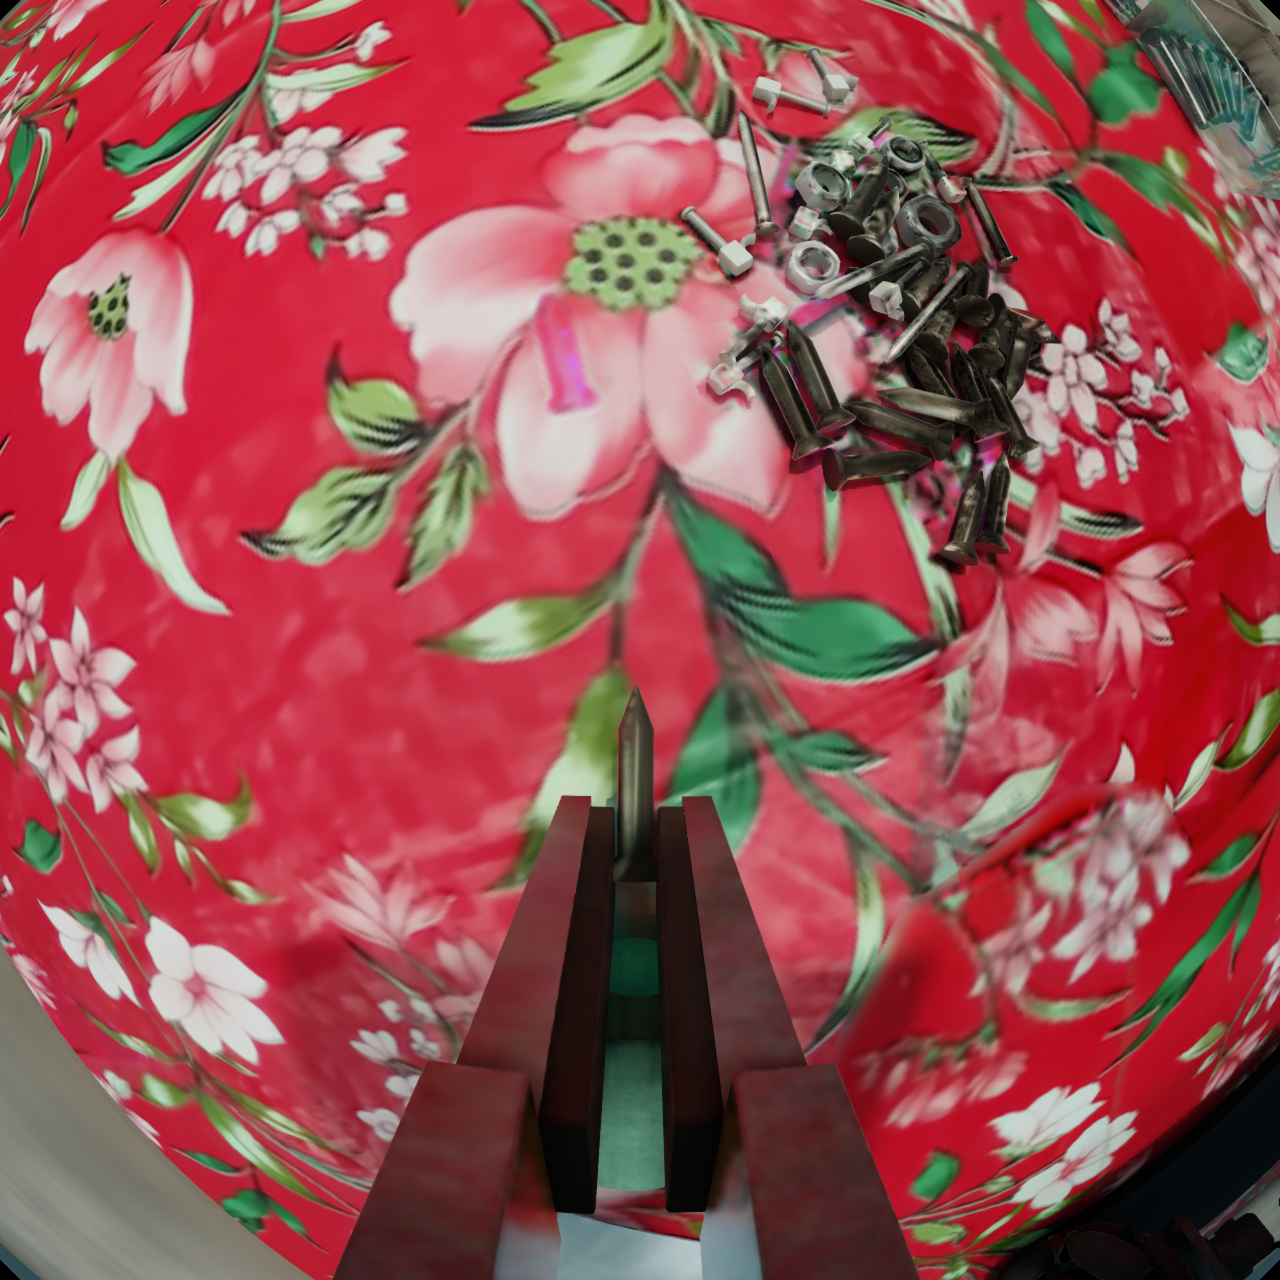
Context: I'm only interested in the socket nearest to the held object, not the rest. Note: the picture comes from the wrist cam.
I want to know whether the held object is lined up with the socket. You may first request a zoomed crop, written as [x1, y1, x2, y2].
[410, 640, 870, 1100]
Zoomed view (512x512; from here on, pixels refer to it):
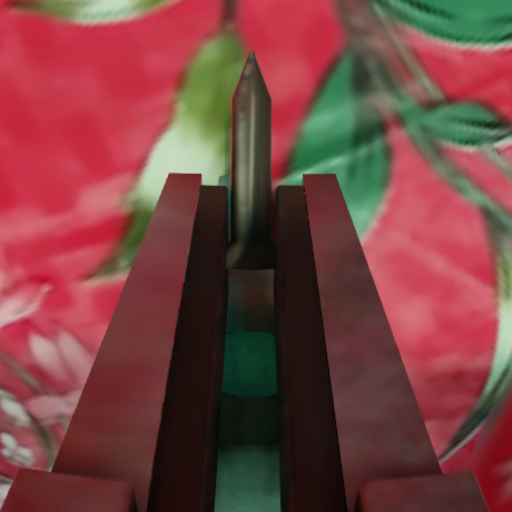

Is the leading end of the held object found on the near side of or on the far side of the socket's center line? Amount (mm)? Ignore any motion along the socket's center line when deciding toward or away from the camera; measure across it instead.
9.3 mm to the far side
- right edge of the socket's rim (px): (307, 362)
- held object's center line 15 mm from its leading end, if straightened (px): (253, 139)
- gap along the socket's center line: 6.9 mm
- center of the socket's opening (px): (251, 362)

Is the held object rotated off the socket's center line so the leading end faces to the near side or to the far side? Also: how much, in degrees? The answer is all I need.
21 deg to the near side

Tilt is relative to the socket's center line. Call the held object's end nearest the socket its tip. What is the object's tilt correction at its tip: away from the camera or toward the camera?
The tip needs 21° away from the camera.
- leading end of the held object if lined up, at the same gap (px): (252, 309)

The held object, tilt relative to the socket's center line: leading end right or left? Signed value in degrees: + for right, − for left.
1

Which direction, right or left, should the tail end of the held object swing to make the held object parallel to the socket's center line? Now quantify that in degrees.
1 deg right
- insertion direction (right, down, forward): [-0.02, 0.99, 0.13]
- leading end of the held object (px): (251, 264)
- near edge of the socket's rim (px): (250, 397)
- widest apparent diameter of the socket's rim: 111 px
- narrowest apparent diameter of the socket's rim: 65 px
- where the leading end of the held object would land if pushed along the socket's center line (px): (250, 314)
